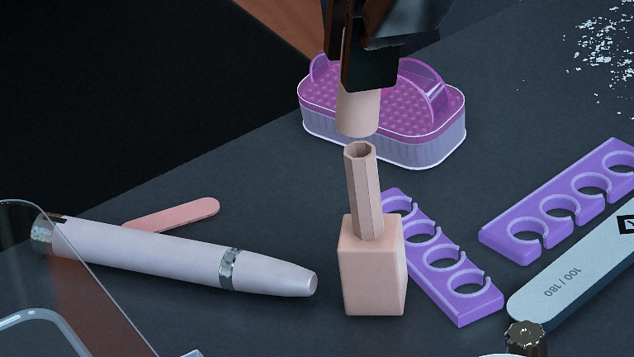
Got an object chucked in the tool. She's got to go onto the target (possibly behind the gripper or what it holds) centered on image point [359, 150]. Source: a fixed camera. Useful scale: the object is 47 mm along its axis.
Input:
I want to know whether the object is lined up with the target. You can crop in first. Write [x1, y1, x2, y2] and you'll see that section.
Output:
[300, 80, 400, 180]
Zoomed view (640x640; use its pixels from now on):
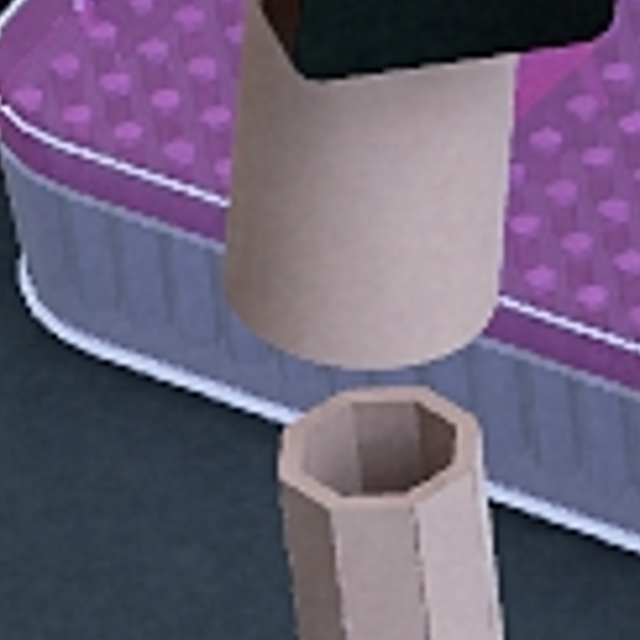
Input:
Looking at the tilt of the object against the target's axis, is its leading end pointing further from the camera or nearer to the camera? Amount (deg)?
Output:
further, 2°
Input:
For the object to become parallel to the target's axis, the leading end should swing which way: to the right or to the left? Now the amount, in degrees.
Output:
right, 9°
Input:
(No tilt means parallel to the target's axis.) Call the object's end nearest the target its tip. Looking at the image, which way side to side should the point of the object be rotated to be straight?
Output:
Right
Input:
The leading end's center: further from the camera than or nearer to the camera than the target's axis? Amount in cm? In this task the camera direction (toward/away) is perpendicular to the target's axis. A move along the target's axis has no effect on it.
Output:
0.0 cm
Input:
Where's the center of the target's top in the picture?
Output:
(378, 448)
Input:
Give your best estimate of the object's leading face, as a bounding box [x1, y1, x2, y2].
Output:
[222, 198, 498, 368]
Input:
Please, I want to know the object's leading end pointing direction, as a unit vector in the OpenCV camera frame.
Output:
[-0.05, 0.77, 0.63]
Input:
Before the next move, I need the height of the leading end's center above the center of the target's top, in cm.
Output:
1.4 cm
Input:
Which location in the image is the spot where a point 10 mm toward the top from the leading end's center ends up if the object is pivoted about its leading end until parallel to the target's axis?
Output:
(345, 157)
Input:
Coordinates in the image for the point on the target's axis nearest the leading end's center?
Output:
(358, 281)
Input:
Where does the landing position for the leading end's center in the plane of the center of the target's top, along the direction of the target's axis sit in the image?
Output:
(380, 449)
